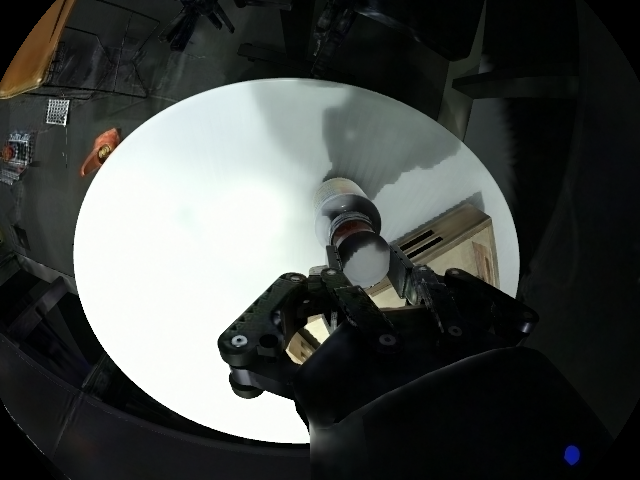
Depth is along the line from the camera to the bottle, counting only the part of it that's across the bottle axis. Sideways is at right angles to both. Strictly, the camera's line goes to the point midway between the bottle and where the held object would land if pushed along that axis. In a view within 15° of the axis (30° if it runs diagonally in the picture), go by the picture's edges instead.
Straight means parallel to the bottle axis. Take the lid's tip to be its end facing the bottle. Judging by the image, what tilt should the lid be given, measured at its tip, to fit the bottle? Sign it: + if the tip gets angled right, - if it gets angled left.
7°
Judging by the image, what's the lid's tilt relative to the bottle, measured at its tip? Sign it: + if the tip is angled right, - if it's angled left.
-7°
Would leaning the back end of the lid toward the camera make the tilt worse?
Yes
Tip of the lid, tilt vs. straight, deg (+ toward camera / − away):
-16°
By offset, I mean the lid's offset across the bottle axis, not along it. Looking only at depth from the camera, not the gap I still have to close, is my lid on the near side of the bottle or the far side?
It's on the far side.
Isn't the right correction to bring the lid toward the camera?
Yes
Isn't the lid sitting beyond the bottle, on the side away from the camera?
Yes
